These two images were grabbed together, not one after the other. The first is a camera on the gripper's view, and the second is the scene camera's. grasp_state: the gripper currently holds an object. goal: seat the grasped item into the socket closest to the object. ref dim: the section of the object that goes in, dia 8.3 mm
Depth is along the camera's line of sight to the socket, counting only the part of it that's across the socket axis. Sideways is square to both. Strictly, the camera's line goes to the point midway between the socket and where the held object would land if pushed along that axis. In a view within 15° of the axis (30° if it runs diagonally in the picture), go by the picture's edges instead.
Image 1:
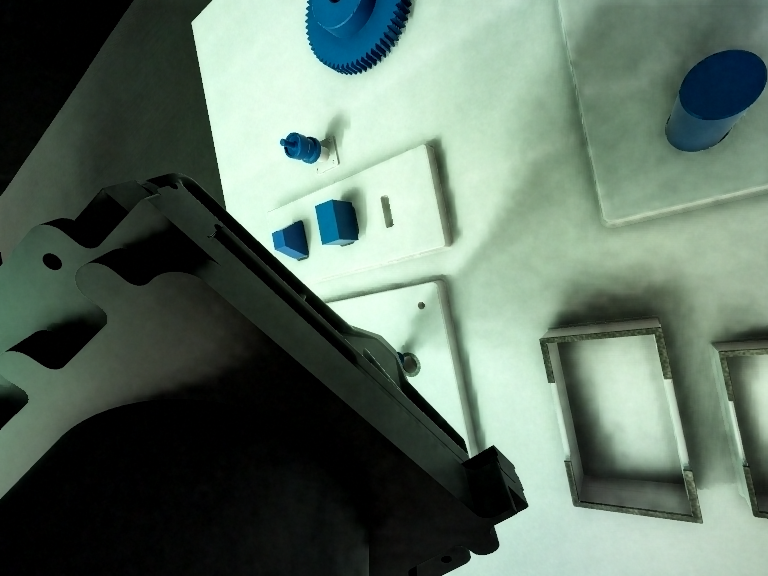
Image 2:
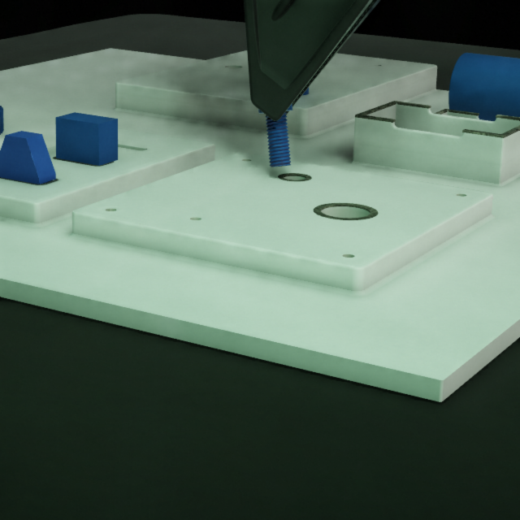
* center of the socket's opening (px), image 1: [409, 364]
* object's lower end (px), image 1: [396, 359]
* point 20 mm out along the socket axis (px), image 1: [388, 375]
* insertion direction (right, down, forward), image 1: [0.54, -0.09, 0.84]
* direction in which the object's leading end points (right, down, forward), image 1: [0.44, 0.17, 0.88]
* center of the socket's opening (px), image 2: [294, 177]
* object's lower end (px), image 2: [280, 166]
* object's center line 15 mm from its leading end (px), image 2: [276, 126]
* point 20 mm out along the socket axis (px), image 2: [296, 124]
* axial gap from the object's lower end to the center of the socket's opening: 4.4 mm
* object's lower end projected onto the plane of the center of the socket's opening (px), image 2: [280, 177]
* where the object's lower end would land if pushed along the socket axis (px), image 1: [401, 357]
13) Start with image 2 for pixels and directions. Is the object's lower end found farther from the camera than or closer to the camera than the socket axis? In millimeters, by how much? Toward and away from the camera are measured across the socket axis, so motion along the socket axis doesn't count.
closer, 1.6 mm
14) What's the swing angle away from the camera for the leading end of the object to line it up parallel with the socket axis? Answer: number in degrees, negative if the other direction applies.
13.9
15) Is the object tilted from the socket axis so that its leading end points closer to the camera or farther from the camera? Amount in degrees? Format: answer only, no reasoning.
closer, 13.9°
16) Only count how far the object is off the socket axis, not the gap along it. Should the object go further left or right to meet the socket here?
right
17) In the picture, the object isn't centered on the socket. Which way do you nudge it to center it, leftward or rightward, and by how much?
Rightward, 5.5 mm
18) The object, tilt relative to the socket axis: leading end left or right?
right
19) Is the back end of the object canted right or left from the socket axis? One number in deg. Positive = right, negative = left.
-7.6
